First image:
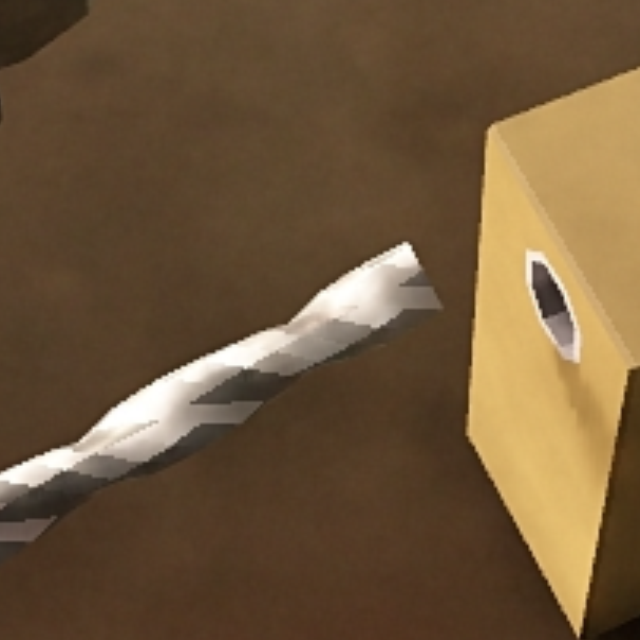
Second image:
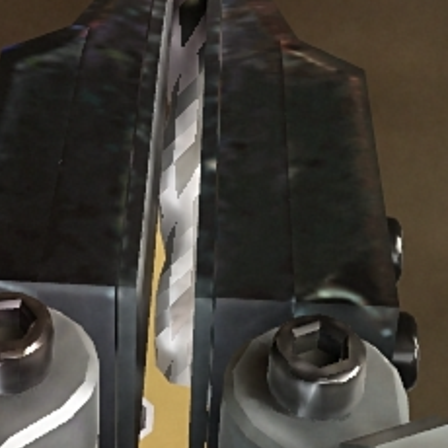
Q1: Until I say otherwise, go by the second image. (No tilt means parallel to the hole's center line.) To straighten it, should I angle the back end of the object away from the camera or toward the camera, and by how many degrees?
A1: Toward the camera, 13.2 degrees

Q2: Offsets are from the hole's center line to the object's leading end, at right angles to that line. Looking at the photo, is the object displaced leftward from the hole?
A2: No

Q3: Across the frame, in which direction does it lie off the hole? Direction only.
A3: right

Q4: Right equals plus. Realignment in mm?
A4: -6.9 mm
